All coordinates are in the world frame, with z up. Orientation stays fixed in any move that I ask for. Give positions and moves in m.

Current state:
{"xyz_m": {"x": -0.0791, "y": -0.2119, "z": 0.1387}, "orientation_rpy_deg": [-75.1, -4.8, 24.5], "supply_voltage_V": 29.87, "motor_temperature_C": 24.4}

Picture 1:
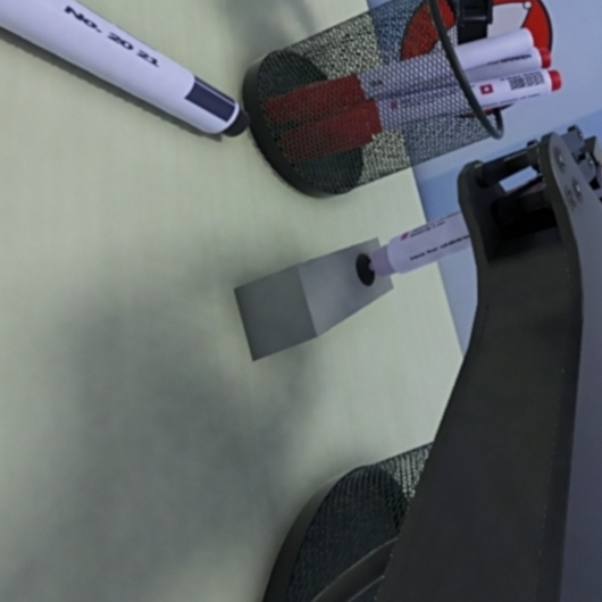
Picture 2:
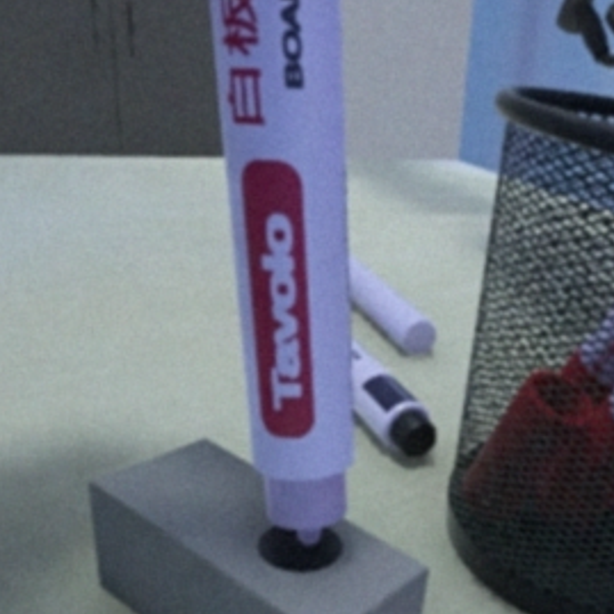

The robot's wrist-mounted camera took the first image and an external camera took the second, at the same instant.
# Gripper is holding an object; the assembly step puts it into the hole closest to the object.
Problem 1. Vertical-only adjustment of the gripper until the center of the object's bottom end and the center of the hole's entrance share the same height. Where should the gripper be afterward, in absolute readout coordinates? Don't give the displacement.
{"x": -0.0791, "y": -0.2119, "z": 0.1373}

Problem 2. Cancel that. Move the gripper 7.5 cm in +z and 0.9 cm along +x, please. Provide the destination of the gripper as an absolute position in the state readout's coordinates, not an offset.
{"x": -0.0701, "y": -0.2119, "z": 0.2137}
